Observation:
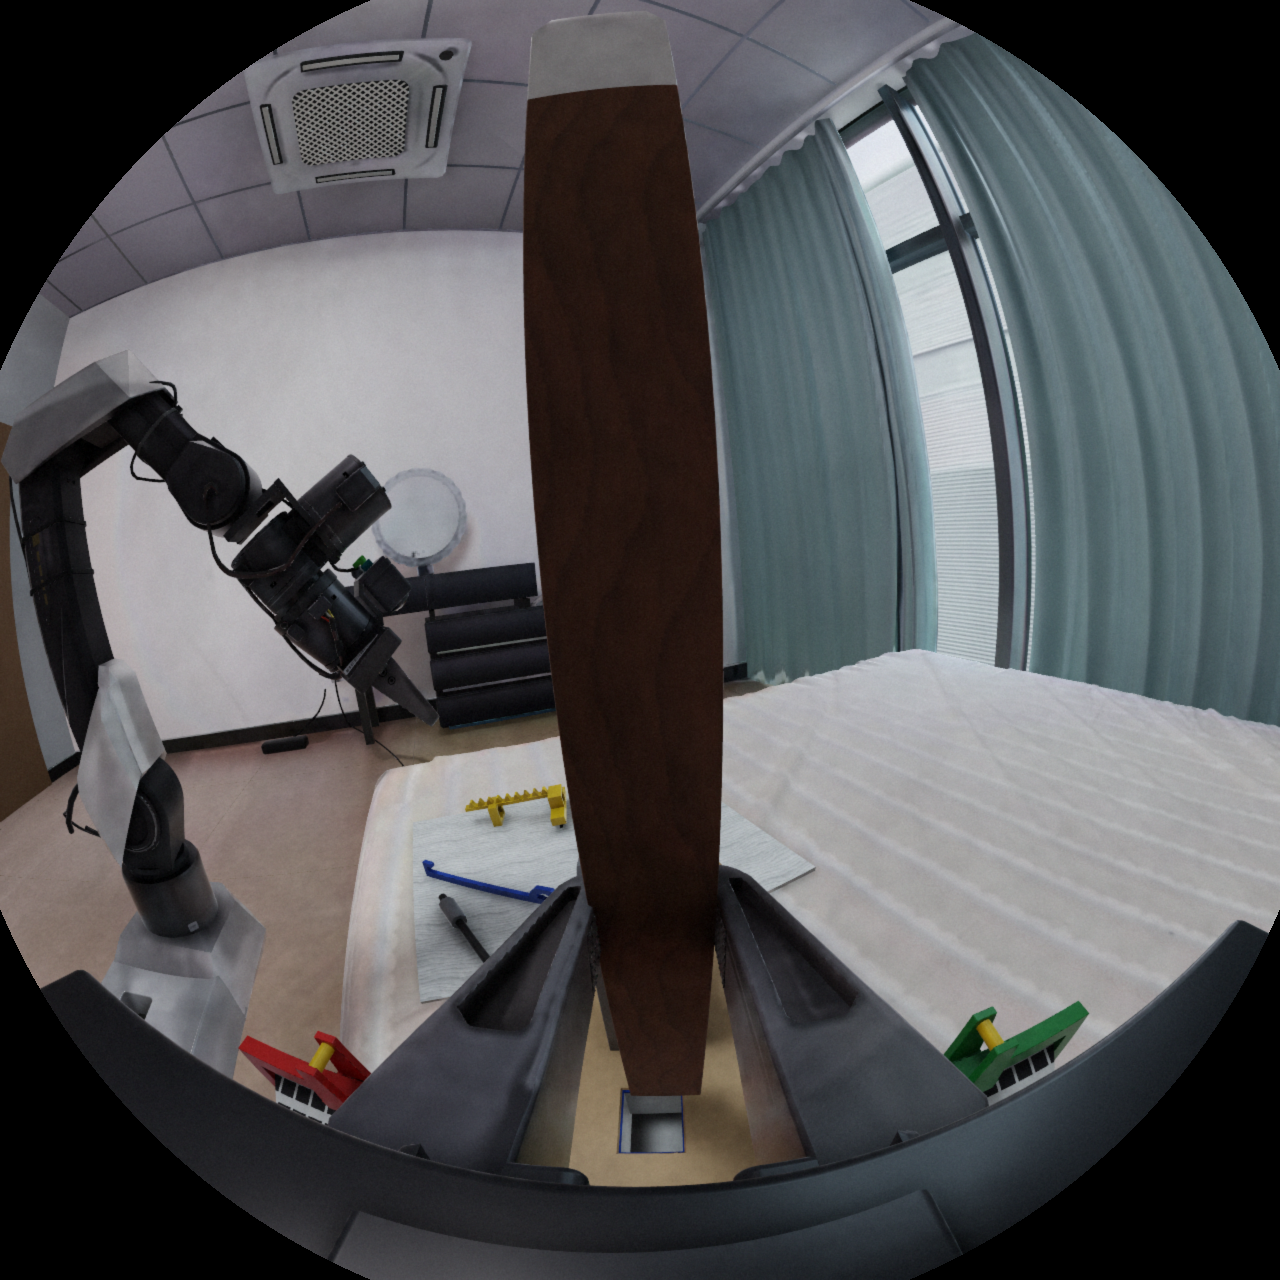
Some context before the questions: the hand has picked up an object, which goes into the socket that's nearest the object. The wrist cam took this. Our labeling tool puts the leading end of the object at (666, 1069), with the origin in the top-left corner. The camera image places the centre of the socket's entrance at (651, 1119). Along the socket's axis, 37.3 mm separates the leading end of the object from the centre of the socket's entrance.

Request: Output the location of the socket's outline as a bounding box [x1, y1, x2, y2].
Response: [617, 1086, 685, 1153]
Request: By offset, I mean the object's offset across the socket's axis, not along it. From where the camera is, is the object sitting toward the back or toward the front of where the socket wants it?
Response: back
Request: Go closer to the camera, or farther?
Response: Closer.
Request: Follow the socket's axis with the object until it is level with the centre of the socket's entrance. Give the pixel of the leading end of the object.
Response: (670, 1109)
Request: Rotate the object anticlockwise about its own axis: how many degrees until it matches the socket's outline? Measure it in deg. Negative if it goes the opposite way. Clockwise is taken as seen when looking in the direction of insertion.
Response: +1.3
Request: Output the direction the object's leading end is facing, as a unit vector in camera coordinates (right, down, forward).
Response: [0.06, 0.96, 0.29]
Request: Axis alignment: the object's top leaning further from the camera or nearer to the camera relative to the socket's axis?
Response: Nearer
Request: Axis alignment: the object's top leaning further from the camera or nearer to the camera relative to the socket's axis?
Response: Nearer
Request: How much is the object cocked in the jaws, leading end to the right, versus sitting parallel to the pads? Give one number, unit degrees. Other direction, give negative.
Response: +0.4
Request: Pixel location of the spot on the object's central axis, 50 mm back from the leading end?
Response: (661, 1003)
